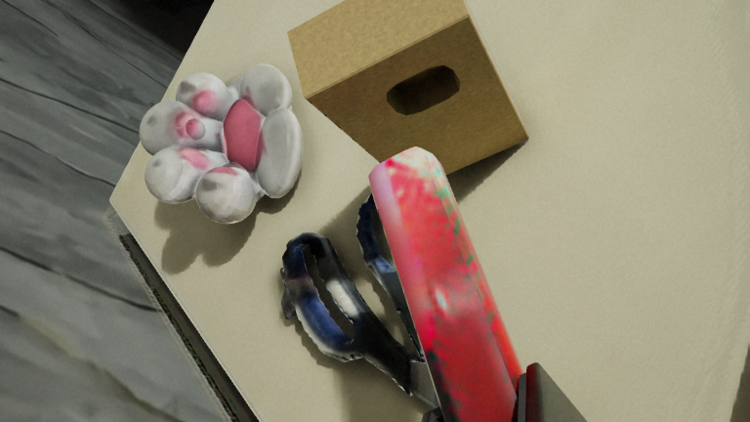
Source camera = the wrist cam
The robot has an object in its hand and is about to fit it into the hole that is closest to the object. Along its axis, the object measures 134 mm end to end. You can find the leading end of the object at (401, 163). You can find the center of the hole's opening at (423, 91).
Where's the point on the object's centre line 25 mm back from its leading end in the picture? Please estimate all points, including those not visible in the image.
(426, 232)
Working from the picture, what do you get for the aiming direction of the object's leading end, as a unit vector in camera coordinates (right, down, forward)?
[-0.26, -0.83, 0.49]
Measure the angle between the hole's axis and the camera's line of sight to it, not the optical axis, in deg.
58
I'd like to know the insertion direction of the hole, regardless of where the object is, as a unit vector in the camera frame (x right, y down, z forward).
[-0.25, -0.88, 0.39]
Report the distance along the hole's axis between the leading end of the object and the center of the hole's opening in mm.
21 mm
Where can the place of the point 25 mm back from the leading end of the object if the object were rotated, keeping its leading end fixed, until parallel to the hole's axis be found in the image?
(425, 236)
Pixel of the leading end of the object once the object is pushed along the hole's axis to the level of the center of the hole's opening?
(384, 107)
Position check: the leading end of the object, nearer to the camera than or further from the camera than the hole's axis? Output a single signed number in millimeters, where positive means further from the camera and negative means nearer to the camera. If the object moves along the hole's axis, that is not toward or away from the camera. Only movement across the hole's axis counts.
1
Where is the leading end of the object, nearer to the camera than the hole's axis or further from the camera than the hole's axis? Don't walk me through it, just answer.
Further
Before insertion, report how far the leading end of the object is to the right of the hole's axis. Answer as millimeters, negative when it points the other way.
-14
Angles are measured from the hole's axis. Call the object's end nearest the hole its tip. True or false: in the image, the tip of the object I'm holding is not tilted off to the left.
False
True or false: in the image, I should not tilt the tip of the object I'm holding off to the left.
True
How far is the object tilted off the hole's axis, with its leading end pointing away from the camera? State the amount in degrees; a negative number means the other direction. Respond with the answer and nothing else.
6
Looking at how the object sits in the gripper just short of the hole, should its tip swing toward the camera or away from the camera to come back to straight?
Its tip should swing 6° toward the camera.
